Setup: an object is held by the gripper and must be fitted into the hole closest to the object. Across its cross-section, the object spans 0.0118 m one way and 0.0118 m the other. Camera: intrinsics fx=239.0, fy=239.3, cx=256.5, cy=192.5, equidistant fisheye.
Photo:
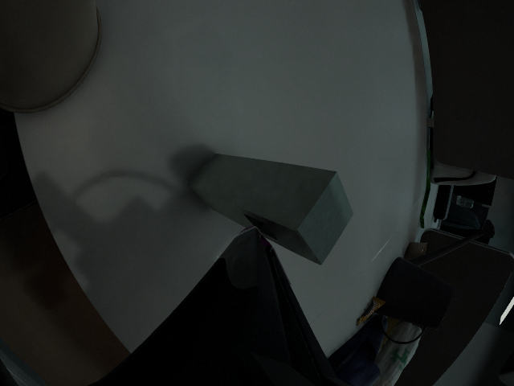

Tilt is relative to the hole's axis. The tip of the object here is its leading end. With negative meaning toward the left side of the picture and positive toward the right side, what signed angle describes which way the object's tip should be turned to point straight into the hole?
-9°
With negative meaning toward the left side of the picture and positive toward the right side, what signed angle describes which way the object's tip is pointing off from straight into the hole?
+9°
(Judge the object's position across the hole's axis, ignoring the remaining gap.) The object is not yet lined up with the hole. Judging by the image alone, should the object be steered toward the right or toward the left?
Toward the left
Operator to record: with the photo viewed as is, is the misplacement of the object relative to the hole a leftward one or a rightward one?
Rightward
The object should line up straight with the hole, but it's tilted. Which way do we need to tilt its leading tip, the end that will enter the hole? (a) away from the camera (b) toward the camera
a
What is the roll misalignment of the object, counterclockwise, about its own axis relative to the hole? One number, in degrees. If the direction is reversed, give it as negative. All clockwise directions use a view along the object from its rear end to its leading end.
20
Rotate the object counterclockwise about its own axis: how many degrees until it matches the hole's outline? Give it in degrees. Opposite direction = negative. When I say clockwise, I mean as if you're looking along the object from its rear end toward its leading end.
-20
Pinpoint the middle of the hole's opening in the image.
(260, 226)
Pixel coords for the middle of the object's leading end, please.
(262, 235)
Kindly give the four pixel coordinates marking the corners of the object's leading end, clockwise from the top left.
(250, 222), (267, 240), (275, 249), (257, 230)
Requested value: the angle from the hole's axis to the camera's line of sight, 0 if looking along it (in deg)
78°
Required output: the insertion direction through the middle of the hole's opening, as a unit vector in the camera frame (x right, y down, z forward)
[0.61, -0.73, 0.30]
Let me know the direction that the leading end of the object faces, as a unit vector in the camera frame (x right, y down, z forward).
[0.74, -0.67, 0.10]
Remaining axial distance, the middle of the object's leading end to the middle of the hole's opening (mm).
2.4 mm
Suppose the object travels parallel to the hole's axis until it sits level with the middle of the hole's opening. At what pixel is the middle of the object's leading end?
(266, 231)
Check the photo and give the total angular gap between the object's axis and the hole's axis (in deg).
14°
